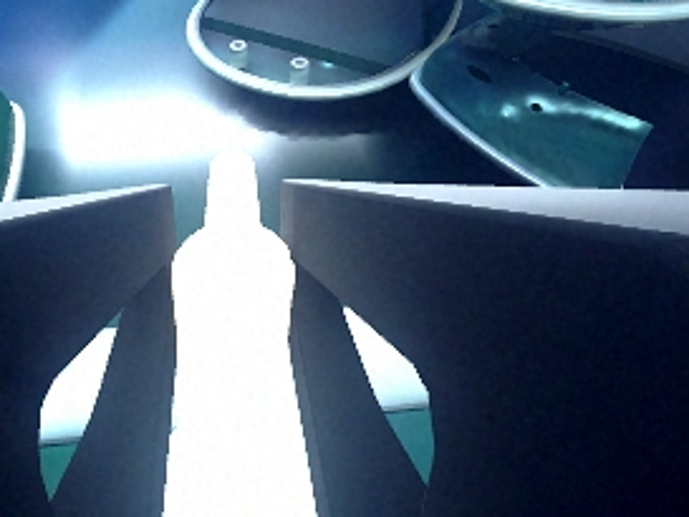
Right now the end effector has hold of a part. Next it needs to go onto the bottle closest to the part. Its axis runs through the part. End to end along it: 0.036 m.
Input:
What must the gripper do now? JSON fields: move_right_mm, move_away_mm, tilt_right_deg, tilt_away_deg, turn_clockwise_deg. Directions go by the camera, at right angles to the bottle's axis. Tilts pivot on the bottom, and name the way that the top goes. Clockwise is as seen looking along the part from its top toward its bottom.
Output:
{"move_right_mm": 3.3, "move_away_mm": -3.6, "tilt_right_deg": 1, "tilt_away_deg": -1, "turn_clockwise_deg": 0}
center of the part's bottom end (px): x=233, y=344
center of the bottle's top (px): x=254, y=436
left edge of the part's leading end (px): x=178, y=344
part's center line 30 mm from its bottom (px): x=225, y=198
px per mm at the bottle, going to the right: 5.4
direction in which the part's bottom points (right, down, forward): [0.02, 0.64, 0.76]
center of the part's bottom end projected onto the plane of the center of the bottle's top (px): x=236, y=418
